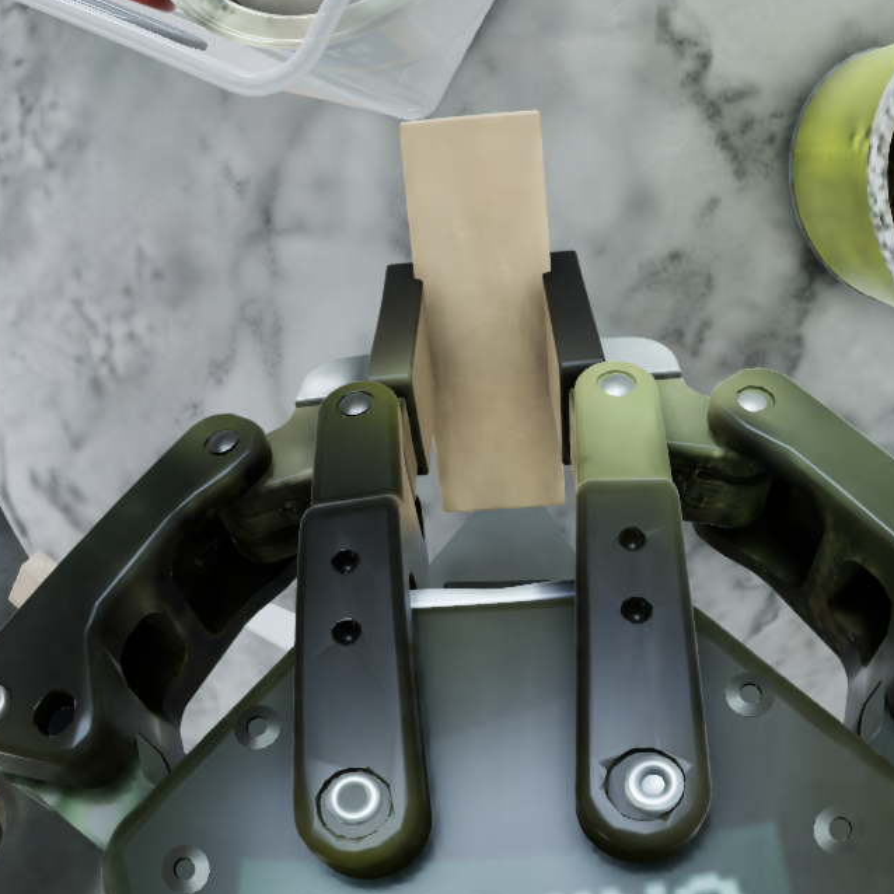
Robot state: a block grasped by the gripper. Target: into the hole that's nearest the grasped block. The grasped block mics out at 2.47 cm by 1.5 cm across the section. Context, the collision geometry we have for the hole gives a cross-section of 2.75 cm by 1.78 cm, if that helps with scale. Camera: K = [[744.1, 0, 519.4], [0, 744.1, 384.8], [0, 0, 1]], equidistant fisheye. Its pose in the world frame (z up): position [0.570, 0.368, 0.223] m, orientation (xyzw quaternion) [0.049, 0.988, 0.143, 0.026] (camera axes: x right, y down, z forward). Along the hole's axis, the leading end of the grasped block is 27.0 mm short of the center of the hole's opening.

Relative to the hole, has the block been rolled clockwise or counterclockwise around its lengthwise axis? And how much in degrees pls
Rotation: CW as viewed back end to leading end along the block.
Counterclockwise, 3°
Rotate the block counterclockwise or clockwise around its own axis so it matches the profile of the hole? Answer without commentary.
Clockwise
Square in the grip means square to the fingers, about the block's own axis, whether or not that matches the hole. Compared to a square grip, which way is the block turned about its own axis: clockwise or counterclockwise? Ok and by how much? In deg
Clockwise, 1°
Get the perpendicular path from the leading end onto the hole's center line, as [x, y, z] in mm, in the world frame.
[2.7, -0.1, -0.1]
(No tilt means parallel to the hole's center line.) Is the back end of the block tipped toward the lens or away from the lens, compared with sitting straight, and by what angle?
Toward the lens, 3°
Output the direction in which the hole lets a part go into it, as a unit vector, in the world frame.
[0.05, 1.00, 0.00]
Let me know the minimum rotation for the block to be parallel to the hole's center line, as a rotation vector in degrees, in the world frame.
[3, 0, -1]
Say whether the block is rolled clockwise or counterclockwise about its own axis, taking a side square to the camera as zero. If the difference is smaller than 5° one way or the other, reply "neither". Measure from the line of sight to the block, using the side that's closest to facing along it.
neither
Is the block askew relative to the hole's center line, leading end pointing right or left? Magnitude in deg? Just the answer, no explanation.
Right, 1°
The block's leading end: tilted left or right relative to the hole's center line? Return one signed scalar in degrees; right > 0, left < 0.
1
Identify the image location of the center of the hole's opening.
(500, 601)
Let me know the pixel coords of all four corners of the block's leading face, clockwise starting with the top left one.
(448, 480), (561, 473), (565, 505), (442, 514)
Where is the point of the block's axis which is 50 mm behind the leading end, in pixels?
(482, 253)
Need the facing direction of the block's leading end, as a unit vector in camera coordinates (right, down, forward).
[0.07, 0.94, 0.33]
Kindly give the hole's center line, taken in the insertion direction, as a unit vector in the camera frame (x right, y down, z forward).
[0.05, 0.96, 0.28]
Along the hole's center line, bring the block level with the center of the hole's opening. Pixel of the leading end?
(512, 601)
